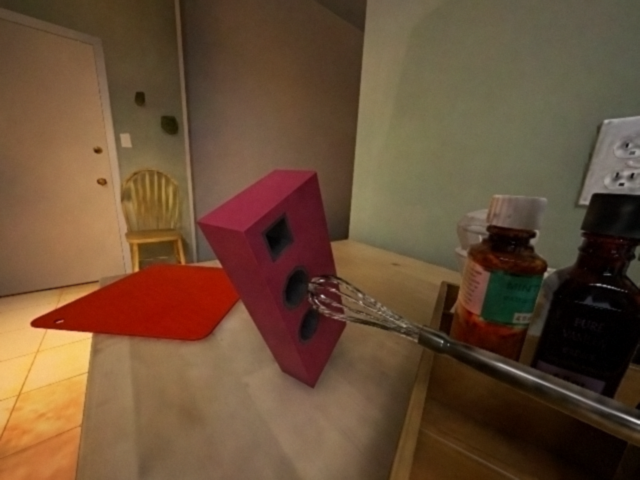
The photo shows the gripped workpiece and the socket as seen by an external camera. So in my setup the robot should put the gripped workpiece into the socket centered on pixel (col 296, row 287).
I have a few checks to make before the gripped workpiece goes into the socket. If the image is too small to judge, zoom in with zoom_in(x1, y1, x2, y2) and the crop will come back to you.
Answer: zoom_in(160, 140, 430, 410)
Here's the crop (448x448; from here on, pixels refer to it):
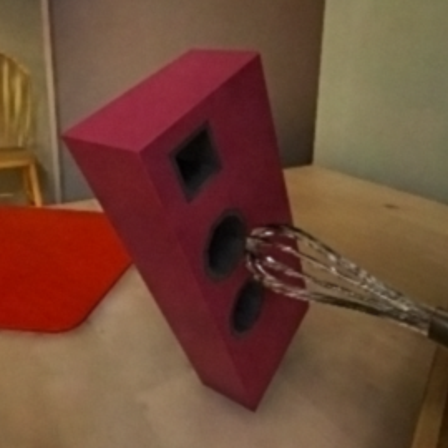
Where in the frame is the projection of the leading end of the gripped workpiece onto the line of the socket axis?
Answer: (264, 257)
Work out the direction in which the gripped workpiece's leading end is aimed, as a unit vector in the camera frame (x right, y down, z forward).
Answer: [-0.81, -0.24, 0.53]
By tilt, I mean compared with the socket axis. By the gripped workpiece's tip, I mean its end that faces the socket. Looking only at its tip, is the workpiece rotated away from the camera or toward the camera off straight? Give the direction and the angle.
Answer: Away from the camera, 1.9°
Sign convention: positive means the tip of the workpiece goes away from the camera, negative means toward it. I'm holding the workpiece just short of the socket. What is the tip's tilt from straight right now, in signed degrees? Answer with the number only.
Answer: 1.9
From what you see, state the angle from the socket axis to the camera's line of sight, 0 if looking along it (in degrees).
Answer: 58.1°
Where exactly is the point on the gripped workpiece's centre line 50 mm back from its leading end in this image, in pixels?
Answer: (411, 312)
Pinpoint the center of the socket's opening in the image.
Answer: (226, 244)
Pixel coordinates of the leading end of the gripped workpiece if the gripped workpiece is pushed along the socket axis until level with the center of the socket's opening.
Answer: (209, 230)
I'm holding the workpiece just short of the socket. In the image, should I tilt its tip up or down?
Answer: Down
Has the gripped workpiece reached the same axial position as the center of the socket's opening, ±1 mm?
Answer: No
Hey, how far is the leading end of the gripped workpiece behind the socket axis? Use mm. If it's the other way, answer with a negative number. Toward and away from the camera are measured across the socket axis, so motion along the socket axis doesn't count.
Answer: -13.4
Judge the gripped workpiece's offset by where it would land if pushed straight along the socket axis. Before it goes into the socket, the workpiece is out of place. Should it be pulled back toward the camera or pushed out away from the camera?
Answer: Pushed out
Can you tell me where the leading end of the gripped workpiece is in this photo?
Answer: (248, 243)
